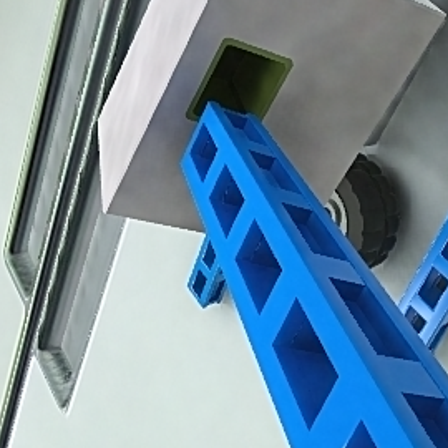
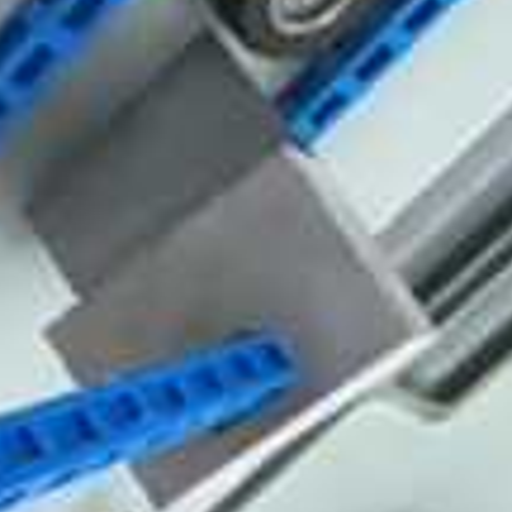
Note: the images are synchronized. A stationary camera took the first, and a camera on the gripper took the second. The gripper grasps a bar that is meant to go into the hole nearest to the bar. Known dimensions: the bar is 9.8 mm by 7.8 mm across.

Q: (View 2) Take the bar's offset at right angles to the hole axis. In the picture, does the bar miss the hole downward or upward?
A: It misses upward in the picture.

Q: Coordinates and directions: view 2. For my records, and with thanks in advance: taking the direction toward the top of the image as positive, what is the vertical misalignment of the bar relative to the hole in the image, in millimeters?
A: +2 mm

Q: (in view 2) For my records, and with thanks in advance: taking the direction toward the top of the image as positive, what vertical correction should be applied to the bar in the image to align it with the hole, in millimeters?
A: -2 mm

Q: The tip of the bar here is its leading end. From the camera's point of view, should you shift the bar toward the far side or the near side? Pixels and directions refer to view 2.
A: The far side

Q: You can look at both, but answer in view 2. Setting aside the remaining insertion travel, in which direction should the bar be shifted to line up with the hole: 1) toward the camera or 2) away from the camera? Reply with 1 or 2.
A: 2

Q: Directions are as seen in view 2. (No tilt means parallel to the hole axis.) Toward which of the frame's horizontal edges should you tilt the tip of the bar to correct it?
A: Toward the bottom edge

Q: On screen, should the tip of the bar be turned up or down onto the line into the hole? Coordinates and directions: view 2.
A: down

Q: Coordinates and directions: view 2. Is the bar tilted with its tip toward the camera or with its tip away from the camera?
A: It's tilted 7° with its tip toward the camera.
